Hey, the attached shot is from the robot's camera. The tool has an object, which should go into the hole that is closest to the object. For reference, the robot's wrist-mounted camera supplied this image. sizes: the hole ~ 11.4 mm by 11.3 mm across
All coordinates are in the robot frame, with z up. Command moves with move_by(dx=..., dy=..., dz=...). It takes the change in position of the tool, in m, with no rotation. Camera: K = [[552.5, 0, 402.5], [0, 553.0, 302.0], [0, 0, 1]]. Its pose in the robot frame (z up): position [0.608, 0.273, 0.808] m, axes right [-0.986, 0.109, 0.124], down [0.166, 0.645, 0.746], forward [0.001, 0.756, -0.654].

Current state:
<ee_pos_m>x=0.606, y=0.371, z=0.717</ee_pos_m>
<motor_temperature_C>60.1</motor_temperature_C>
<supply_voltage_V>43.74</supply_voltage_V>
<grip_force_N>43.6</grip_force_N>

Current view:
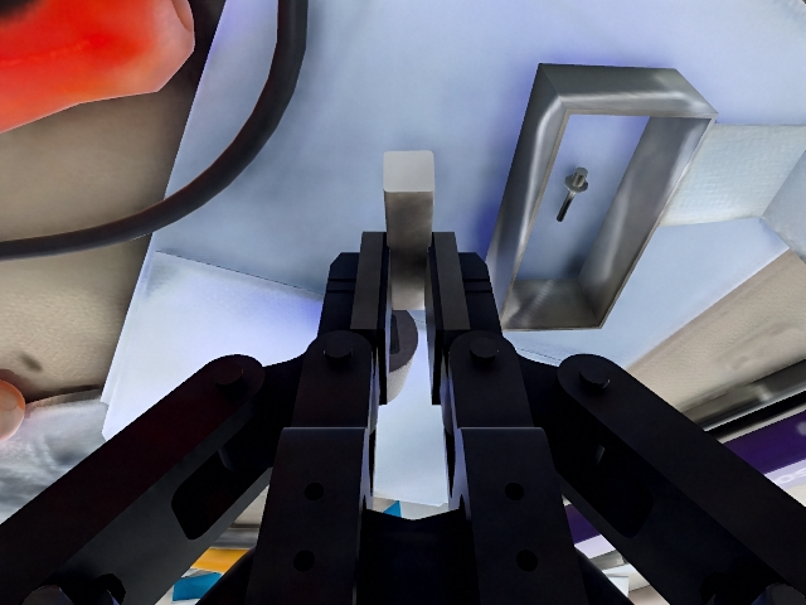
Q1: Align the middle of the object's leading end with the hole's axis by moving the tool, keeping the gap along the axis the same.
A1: move_by(dx=0.008, dy=-0.001, dz=0.001)

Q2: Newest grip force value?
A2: 43.6 N

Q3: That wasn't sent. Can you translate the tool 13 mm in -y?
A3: move_by(dx=0.000, dy=-0.013, dz=0.000)
